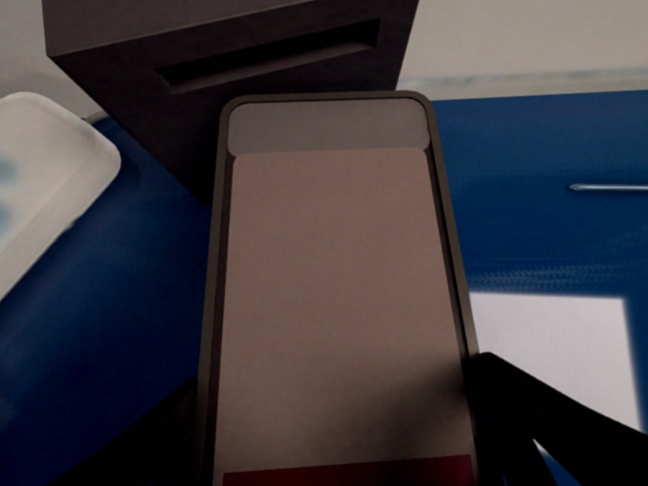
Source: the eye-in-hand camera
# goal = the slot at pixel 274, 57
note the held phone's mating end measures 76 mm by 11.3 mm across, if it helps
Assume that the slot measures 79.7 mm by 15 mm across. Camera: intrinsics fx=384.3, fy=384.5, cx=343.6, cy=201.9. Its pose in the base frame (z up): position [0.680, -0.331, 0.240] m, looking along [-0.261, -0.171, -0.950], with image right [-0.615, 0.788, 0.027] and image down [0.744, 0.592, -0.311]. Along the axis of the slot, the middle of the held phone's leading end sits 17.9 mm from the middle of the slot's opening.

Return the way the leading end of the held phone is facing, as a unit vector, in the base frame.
[-0.75, -0.66, -0.10]
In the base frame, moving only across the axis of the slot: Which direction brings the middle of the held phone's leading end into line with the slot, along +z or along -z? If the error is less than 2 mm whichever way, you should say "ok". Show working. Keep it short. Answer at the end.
Move right ≈ -13.7 mm, along [-0.81, 0.57, 0.11]
Move to the far side ≈ -10.7 mm, along [-0.09, 0.06, -0.99]
z: -13.7 × 0.11 + -10.7 × -0.99 = 9.1 mm
So: +z
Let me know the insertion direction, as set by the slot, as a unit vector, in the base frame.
[-0.57, -0.82, 0.00]
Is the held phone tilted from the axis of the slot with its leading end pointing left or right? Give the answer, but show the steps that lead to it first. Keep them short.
Leading end at (327, 102)
50 mm back along its center line: (334, 226)
If it were straight, that would be at (368, 225)
The difference has a component of 33.7 px left
At about 3.01 px/mm, that's 33.7 / 3.01 = 11.2 mm
Its back end leans asin(11.2 / 50) = 13° that way, so its leading end points right
So: right
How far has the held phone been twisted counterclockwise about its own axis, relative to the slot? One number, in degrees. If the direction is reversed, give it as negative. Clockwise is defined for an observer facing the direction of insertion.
-1
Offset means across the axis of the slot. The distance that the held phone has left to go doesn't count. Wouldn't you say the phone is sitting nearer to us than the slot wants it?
No
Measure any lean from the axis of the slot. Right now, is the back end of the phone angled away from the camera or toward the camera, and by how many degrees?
Toward the camera, 7 degrees
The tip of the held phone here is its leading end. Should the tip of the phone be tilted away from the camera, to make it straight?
No
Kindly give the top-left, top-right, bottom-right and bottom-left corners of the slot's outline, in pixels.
(154, 69), (380, 17), (375, 47), (172, 95)
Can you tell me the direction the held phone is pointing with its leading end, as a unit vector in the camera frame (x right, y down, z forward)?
[-0.06, -0.91, 0.40]
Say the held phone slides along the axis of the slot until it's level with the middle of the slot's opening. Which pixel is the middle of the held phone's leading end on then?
(314, 64)
